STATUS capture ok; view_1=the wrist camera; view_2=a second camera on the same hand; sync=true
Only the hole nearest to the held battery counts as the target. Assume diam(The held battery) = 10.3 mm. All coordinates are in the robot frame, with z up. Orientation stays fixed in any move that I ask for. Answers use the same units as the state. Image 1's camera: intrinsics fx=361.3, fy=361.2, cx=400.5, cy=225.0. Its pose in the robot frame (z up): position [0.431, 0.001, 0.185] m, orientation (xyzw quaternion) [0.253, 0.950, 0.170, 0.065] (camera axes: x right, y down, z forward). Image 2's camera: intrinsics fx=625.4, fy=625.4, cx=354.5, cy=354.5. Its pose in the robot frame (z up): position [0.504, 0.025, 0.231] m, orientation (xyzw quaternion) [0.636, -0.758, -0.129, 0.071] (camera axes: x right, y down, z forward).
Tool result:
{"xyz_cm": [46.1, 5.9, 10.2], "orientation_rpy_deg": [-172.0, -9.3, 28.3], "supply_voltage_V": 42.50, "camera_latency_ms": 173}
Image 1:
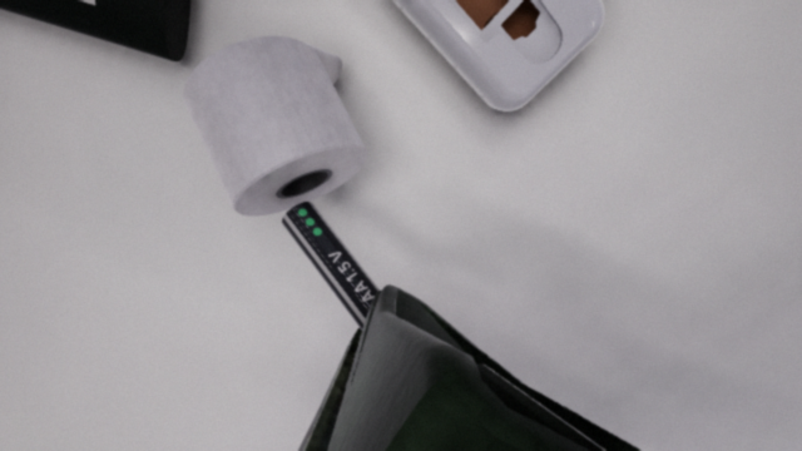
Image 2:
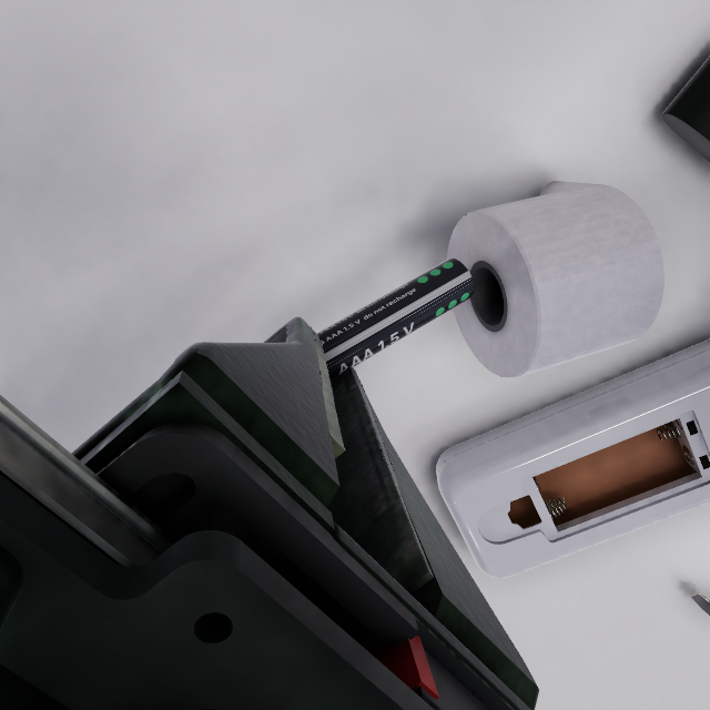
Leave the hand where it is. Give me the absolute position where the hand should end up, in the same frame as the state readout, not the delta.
[46.1, 5.9, 10.2]
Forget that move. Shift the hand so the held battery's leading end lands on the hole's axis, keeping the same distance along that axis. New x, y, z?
[45.5, 5.9, 10.2]
